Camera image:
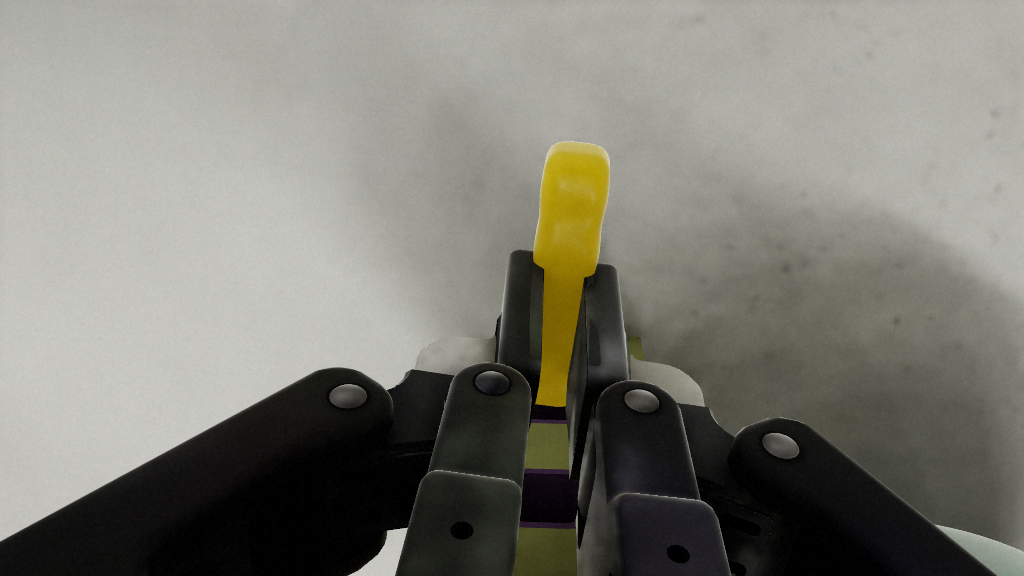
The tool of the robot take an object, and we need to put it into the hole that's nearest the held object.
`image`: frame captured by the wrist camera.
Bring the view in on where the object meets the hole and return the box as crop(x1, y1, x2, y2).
crop(420, 166, 830, 576)
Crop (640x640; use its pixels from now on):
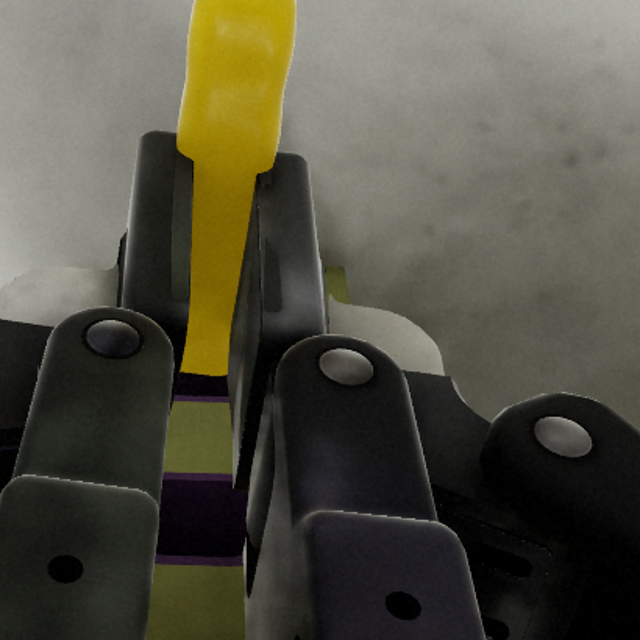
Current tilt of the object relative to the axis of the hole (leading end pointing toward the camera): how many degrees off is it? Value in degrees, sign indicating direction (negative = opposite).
-9
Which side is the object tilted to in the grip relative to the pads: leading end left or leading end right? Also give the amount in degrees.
right, 1 deg
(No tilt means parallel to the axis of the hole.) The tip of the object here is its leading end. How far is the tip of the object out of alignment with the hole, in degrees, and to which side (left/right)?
6 degrees, left
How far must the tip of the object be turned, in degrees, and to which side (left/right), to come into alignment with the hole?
6 degrees, right
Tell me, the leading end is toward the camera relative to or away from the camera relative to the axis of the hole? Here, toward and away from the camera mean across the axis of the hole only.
away
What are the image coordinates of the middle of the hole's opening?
(196, 516)
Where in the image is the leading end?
(197, 357)
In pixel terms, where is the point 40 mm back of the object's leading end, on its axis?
(234, 78)
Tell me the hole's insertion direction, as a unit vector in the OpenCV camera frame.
[0.02, 0.94, 0.35]
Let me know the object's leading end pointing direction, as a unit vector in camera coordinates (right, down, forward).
[-0.08, 0.86, 0.50]
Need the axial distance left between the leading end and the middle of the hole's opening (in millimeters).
22 mm
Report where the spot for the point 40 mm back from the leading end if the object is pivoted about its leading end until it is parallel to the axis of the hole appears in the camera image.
(197, 57)
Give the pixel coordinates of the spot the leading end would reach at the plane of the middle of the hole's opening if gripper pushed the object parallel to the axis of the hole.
(198, 501)
